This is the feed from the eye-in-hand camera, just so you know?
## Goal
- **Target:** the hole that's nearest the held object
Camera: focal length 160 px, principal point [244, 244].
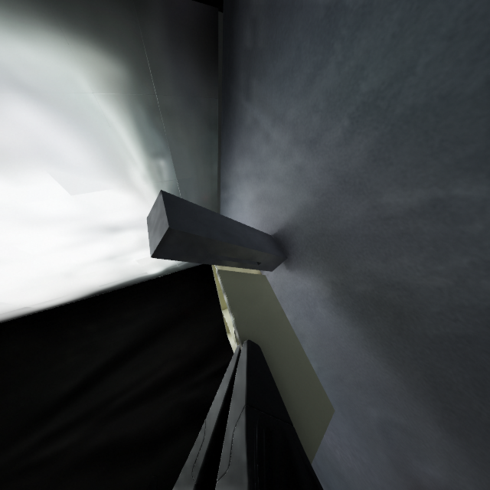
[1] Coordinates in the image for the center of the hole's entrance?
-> [237, 260]
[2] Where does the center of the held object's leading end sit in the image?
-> [244, 273]
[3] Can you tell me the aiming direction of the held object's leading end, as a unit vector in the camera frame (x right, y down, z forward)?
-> [-0.37, -0.75, 0.55]
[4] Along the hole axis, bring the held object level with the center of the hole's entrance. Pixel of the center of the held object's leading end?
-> [239, 263]
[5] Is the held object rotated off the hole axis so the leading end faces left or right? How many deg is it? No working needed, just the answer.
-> 3 degrees right
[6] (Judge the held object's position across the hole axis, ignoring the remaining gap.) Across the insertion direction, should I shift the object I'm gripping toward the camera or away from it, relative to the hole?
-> I should shift it toward the camera.
